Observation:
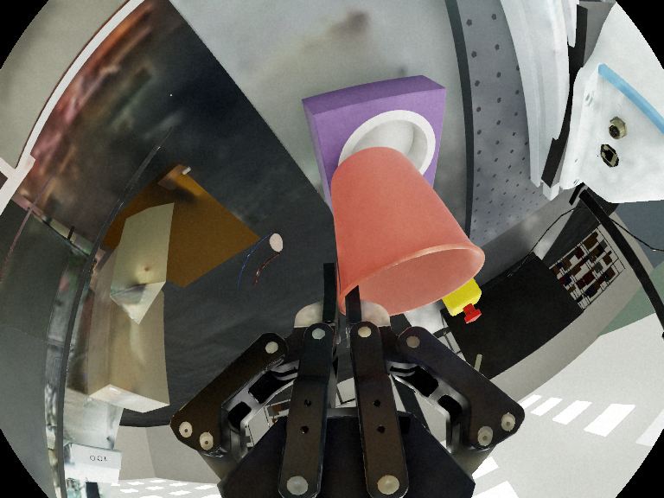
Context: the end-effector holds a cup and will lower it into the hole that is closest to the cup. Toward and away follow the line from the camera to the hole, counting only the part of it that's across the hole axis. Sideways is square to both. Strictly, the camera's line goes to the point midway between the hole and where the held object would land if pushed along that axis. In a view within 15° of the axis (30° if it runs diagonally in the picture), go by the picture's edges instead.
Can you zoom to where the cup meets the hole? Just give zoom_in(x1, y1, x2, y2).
zoom_in(240, 20, 530, 310)
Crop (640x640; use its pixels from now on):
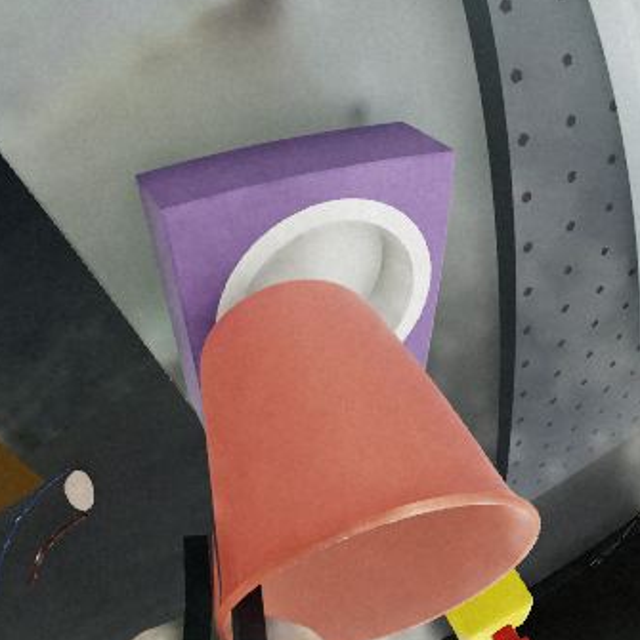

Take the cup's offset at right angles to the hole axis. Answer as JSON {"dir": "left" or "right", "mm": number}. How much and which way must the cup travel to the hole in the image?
{"dir": "right", "mm": 18.1}

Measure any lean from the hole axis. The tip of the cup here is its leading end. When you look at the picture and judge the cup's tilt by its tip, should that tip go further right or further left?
The tip should go further left.
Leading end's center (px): [289, 349]
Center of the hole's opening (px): [330, 308]
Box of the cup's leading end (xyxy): [200, 276, 374, 410]
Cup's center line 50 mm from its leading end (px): [342, 480]
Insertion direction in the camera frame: [-0.31, -0.76, 0.56]
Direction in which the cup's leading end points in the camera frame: [-0.19, -0.83, 0.52]
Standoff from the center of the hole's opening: 4.6 mm
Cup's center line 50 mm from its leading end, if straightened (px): [368, 467]
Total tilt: 8.6°
